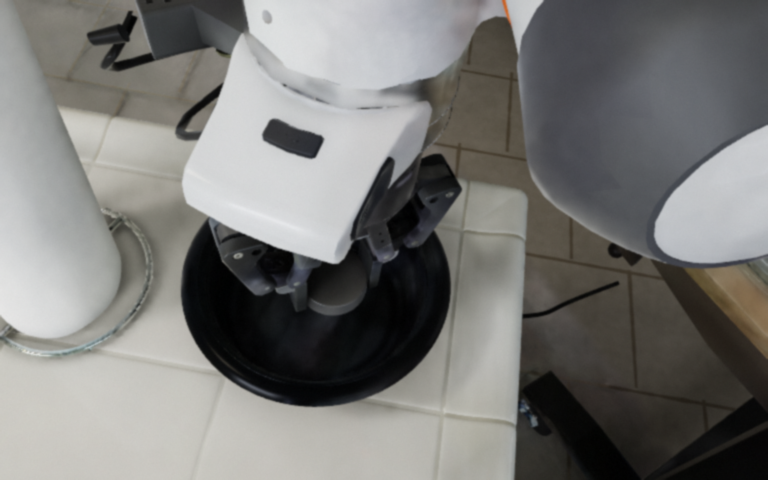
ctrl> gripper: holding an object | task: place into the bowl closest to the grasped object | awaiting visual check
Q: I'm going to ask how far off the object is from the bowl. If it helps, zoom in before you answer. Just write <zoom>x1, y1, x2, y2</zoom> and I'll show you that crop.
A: <zoom>60, 20, 520, 480</zoom>
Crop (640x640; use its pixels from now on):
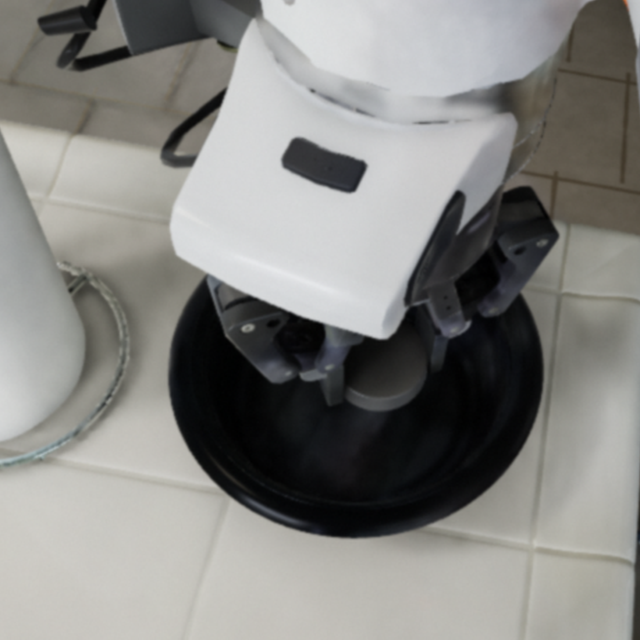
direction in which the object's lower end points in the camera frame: [-0.10, 0.52, 0.85]
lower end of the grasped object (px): x=379, y=368
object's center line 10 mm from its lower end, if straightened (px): x=379, y=358
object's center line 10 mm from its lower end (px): x=379, y=358
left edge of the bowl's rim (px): x=196, y=343
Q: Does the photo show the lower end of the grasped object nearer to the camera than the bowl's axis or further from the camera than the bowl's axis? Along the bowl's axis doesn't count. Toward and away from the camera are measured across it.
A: nearer
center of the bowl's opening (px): x=358, y=349
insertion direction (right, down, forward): [-0.09, 0.52, 0.85]
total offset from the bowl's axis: 15 mm
